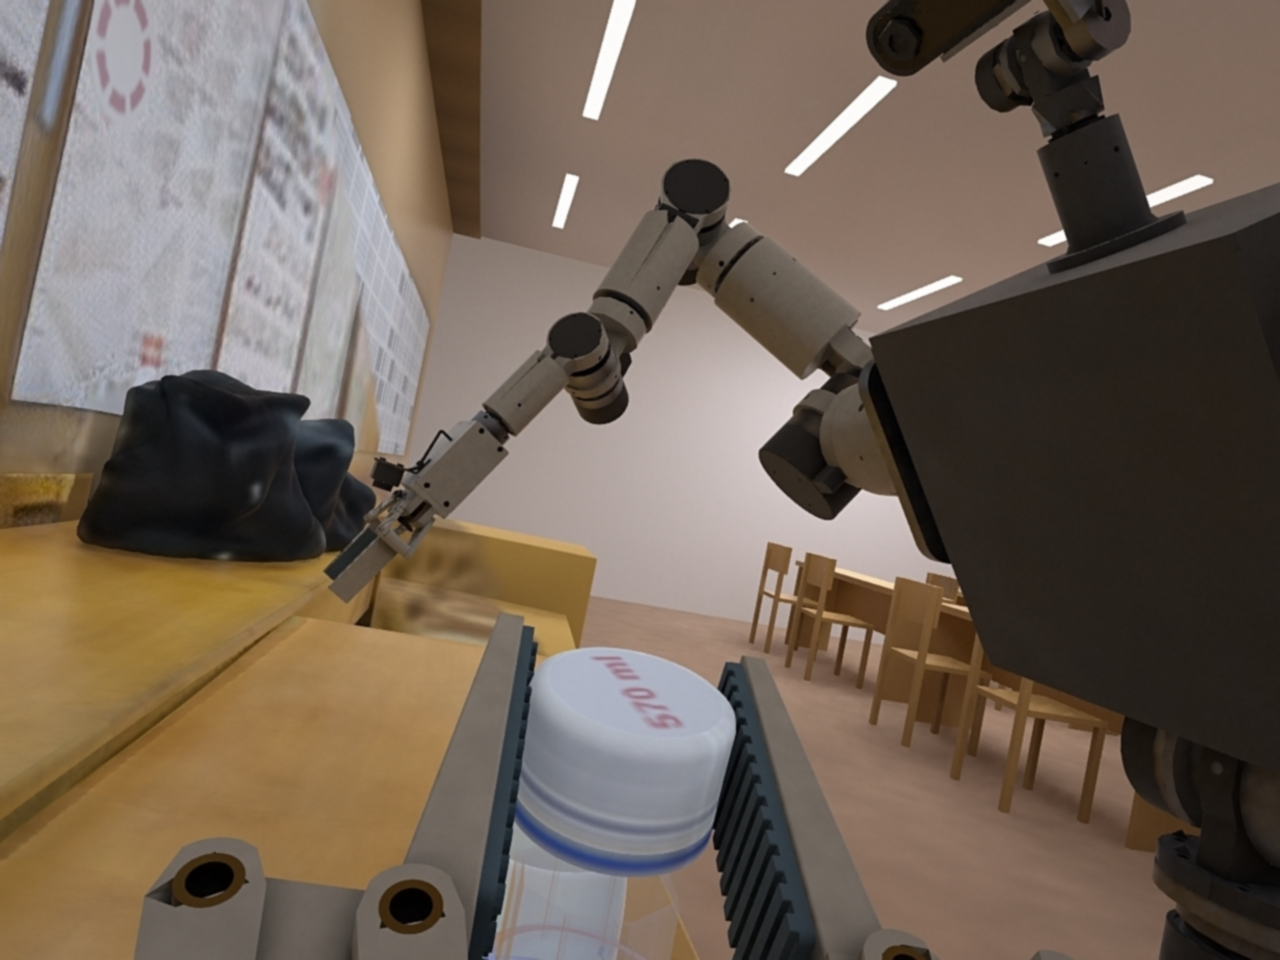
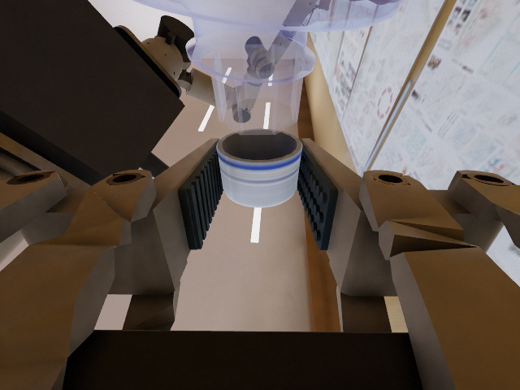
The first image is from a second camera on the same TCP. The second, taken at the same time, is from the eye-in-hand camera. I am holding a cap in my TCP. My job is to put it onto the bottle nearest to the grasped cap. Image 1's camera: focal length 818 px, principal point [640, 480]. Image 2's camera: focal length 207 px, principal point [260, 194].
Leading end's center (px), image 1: [608, 806]
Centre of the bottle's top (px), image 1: [595, 878]
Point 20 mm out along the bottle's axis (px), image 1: [618, 757]
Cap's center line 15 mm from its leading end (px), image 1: [628, 722]
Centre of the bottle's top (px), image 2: [258, 113]
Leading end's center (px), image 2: [259, 142]
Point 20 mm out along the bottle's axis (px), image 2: [259, 158]
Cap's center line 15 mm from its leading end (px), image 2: [259, 175]
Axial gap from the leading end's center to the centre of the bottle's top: 12.0 mm
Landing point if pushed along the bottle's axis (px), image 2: [259, 114]
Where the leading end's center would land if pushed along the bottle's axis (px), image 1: [594, 879]
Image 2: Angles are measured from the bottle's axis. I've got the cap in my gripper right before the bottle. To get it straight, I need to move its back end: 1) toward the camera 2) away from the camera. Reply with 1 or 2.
2
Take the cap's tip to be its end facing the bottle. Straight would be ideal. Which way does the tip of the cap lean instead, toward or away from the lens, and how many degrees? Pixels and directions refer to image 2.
Away from the lens, 12°
